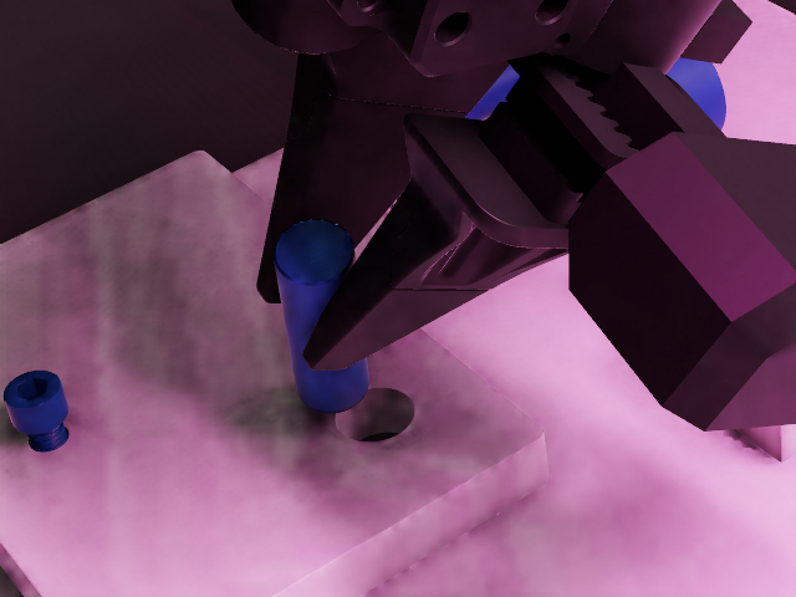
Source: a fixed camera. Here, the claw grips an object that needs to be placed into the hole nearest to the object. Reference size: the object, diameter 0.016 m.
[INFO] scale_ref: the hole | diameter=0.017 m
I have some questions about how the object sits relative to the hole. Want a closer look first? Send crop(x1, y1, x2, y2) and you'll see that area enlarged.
crop(100, 80, 510, 490)
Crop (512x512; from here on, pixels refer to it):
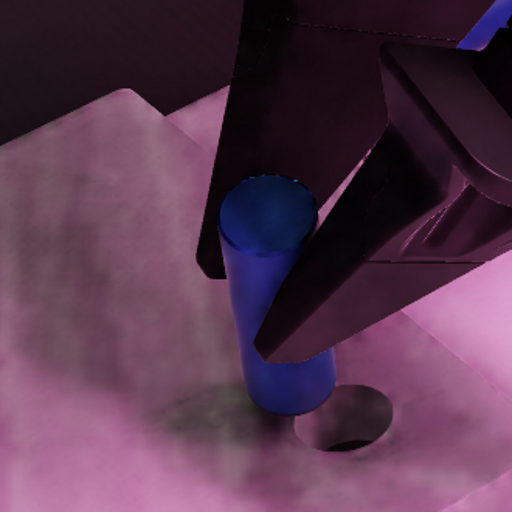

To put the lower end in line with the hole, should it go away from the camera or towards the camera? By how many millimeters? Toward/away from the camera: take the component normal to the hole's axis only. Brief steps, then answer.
Lower end at (290, 378), hole at (343, 417)
Gap along the axis ≈ 6.4 mm
Pushed straight in, it lands at (296, 405)
Its miss has a component of 20.5 px away from the camera
Scale that way ≈ 3.78 px/mm
Offset = 20.5 / 3.78 = 5.4 mm
Answer: towards, 5.4 mm

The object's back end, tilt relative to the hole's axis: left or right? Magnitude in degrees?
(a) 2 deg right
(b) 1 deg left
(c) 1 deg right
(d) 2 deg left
a

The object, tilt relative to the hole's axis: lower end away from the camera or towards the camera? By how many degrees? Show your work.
Lower end at (290, 378)
30 mm back along its center line: (277, 282)
If it were straight, that would be at (262, 244)
The difference has a component of 33.6 px towards the camera
At about 3.7 px/mm, that's 33.6 / 3.7 = 9.1 mm
Its back end leans asin(9.1 / 30) = 18° that way, so its lower end points away from the camera
Answer: away, 18 deg

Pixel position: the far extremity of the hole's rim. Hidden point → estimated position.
(336, 385)

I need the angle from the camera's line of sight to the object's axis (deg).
32 deg

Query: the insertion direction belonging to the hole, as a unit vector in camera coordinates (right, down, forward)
[0.13, 0.77, 0.62]

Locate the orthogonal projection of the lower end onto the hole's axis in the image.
(338, 389)
